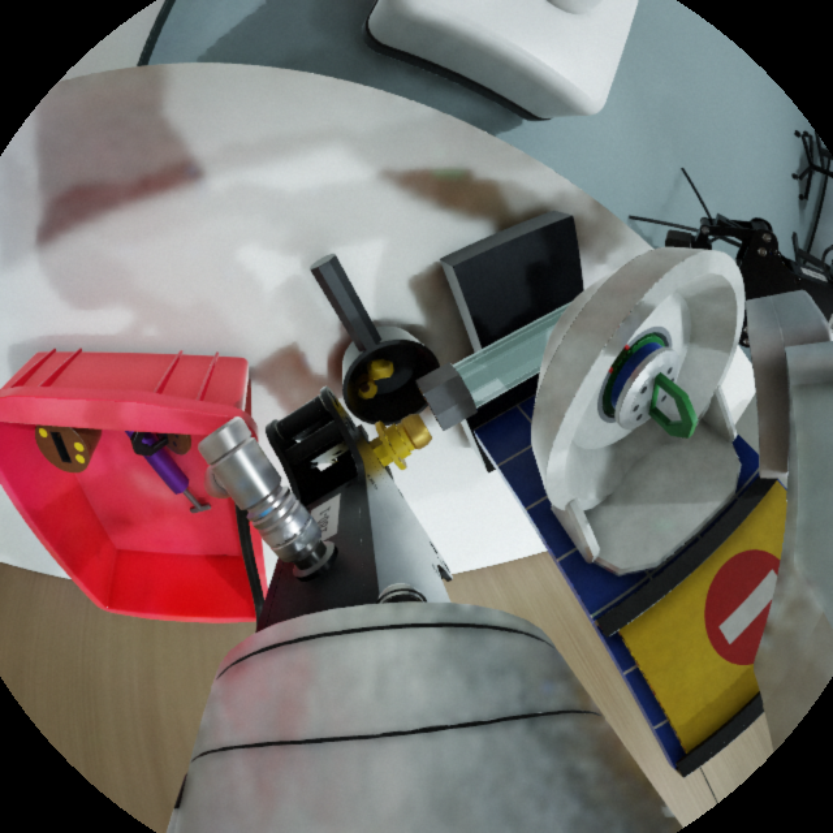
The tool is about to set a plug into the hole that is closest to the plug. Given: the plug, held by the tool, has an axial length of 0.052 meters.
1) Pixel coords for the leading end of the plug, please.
(425, 425)
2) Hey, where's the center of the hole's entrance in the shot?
(429, 406)
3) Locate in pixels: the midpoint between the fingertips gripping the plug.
(362, 456)
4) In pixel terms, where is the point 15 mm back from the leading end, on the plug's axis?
(400, 440)
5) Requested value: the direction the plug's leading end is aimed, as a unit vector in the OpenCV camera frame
[0.87, -0.50, -0.02]
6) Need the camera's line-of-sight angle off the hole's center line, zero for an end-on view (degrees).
89°
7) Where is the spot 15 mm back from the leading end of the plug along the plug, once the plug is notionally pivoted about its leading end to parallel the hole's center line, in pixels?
(400, 439)
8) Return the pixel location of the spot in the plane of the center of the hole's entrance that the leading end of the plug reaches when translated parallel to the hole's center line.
(436, 419)
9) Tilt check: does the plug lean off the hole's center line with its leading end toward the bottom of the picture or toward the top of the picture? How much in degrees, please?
up, 1°
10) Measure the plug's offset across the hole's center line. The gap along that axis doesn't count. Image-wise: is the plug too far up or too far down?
Too far down
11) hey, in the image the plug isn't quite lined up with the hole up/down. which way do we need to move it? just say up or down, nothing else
up
